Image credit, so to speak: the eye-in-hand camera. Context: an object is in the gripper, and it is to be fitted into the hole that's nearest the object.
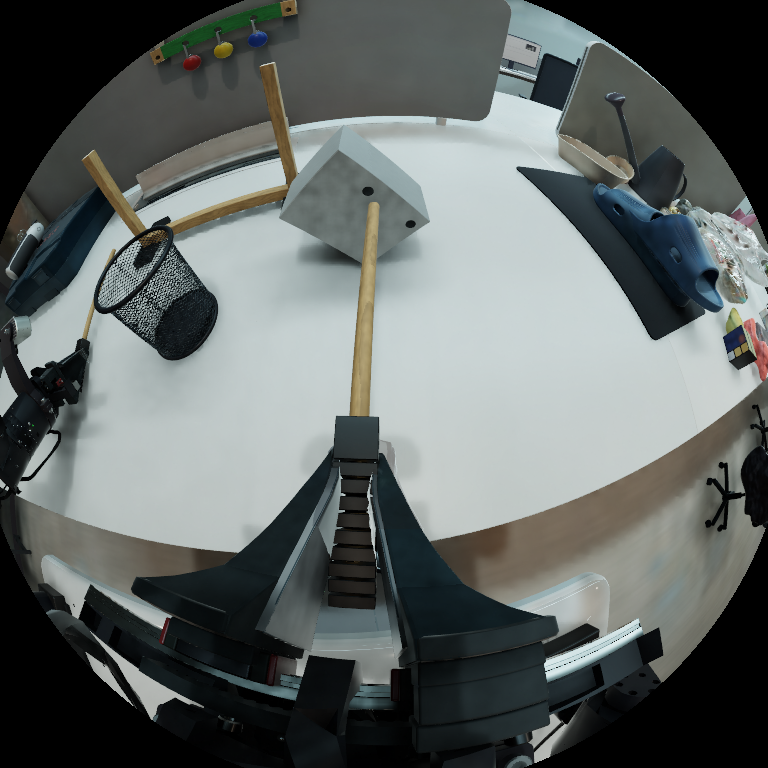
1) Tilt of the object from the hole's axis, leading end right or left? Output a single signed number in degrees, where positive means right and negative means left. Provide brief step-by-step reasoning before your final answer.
Leading end at [374, 205]
50 mm back along its center line: [370, 246]
If it were straight, that would be at [375, 250]
The difference has a component of 5.3 px left
At about 1.68 px/mm, that's 5.3 / 1.68 = 3.2 mm
Its tail end leans asin(3.2 / 50) = 4° that way, so its leading end points right
Answer: 4
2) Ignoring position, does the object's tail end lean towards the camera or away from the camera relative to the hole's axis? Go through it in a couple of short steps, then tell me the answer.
If it were straight, the object would be seen about 34° from end-on
It's seen about 30° from end-on
Its tail end leans 34 - 30 = 4° towards the camera, so its leading end points away from the camera
Answer: towards
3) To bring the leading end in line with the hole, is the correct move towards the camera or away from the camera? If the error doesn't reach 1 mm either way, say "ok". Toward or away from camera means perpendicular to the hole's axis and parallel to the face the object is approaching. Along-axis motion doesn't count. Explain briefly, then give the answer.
Leading end at [374, 205], hole at [368, 191]
Gap along the axis ≈ 17.2 mm
Pushed straight in, it lands at [373, 193]
Its miss has a component of 2.7 px away from the camera
Scale that way ≈ 1.05 px/mm
Offset = 2.7 / 1.05 = 2.6 mm
Answer: towards
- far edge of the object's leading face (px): [374, 210]
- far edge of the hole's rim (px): [368, 195]
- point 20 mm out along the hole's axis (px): [368, 205]
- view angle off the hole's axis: 31°
